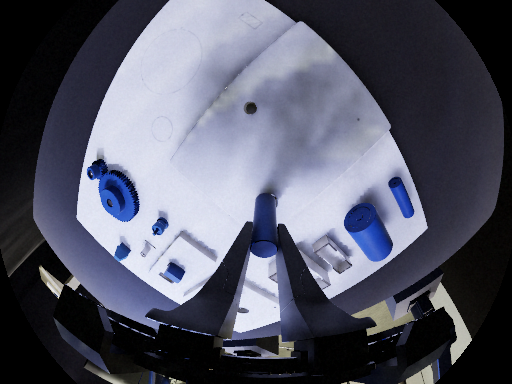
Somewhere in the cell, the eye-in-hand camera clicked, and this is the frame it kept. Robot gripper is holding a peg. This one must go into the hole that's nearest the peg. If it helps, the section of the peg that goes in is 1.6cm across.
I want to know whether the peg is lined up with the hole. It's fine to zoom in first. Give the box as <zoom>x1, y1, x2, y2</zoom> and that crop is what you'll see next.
<zoom>200, 160, 300, 260</zoom>
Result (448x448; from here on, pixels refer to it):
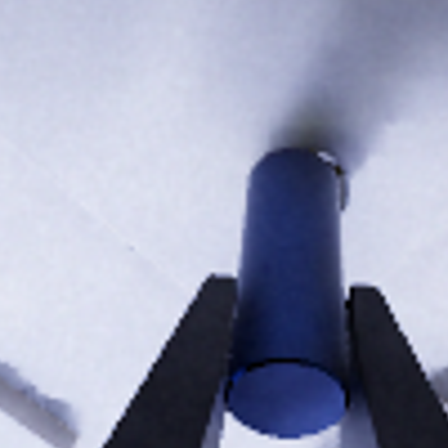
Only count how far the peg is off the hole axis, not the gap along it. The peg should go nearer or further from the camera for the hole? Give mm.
Further, 2.2 mm.
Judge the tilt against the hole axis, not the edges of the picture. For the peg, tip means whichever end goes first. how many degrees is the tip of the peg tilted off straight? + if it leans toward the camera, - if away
+6°
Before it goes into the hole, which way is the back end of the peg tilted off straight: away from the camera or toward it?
The back end is tilted 6° away from the camera.
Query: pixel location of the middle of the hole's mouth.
(301, 192)
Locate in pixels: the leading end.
(293, 185)
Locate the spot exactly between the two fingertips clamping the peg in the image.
(279, 300)
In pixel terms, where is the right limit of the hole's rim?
(349, 193)
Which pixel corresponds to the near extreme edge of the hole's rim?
(303, 149)
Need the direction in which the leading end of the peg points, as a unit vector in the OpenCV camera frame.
[0.06, -0.52, 0.85]
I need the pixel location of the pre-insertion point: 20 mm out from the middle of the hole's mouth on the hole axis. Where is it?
(300, 253)
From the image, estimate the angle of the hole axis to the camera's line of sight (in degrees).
29
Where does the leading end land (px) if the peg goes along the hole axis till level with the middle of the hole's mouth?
(293, 181)
